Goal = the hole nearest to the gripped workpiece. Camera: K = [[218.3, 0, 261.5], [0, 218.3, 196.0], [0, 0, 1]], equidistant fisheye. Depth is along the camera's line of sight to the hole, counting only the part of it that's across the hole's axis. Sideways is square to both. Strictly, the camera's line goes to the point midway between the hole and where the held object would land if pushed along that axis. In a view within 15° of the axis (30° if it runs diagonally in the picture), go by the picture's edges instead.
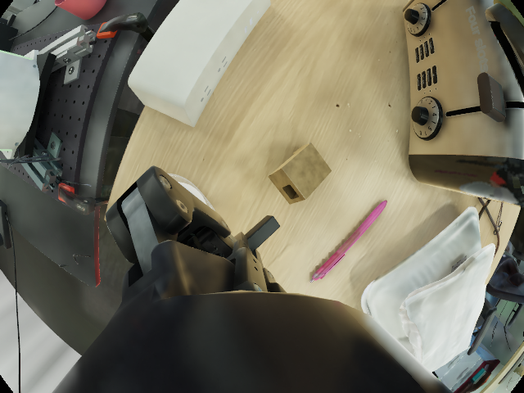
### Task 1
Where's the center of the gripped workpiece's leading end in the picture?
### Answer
(274, 220)
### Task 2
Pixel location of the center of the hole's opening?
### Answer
(290, 192)
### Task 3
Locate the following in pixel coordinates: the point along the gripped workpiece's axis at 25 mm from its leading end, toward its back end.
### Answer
(250, 241)
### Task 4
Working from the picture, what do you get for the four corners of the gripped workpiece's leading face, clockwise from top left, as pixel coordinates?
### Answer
(267, 214), (273, 215), (281, 226), (274, 225)
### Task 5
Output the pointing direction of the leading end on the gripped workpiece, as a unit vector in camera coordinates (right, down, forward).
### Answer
[0.71, -0.60, 0.35]
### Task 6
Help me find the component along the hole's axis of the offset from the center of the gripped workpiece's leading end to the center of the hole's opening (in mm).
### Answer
29.6 mm
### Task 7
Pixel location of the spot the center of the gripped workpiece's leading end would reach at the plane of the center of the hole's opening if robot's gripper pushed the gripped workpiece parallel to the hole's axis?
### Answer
(296, 197)
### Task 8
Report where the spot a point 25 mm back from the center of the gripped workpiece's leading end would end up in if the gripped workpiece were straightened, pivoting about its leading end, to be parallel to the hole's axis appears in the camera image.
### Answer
(252, 242)
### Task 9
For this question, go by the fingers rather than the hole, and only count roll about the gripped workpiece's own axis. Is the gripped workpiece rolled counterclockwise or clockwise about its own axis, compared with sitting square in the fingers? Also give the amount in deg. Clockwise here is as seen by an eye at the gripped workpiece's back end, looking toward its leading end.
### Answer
Unclear from this view: somewhere between 34° clockwise and 1° clockwise. A closer look or another angle would help.
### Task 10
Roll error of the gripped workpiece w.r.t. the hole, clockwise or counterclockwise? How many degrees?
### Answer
Unclear from this view: probably between 32° clockwise and 1° counterclockwise. I'd look again from closer, or from another side.
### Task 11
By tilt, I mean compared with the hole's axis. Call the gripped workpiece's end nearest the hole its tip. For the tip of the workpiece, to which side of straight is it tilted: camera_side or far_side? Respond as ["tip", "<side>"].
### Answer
["tip", "camera_side"]
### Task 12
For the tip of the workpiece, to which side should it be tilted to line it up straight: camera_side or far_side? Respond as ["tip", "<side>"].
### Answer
["tip", "far_side"]
